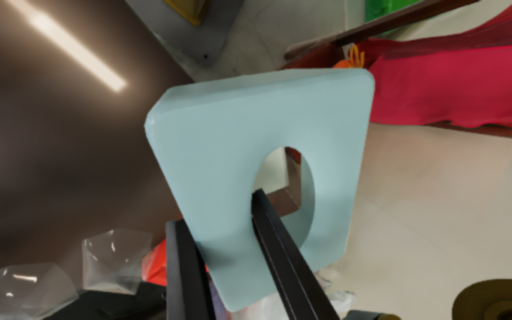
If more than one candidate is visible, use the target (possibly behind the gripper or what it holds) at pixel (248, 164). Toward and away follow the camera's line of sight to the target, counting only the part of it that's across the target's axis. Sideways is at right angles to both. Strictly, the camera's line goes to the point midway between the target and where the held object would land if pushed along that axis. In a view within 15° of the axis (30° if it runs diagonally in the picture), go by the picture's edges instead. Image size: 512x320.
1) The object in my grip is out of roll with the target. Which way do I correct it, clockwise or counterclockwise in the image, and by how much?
Counterclockwise, by 4°.

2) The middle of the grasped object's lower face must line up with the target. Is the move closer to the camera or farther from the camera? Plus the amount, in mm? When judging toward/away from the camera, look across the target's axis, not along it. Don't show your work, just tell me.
4.6 mm farther

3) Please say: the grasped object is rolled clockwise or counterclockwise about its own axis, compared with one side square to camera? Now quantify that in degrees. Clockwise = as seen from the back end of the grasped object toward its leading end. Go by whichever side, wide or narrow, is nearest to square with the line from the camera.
23° clockwise

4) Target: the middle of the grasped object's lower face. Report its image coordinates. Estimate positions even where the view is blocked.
[252, 168]

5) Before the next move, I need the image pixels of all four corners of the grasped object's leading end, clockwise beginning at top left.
[156, 89], [302, 67], [303, 209], [215, 244]

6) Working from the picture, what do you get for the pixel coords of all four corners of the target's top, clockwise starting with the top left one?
[186, 132], [280, 105], [289, 185], [220, 213]

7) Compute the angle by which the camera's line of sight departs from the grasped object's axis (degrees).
33

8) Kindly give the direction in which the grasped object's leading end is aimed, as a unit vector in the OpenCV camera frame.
[-0.34, -0.39, 0.86]

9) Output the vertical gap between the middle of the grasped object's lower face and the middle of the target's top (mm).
19.0

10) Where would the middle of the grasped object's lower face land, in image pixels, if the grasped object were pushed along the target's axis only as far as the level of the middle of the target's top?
[246, 160]

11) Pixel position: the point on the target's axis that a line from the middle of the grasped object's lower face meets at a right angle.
[253, 172]

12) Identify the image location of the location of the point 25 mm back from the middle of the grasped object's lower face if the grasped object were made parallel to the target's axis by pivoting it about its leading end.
[262, 181]
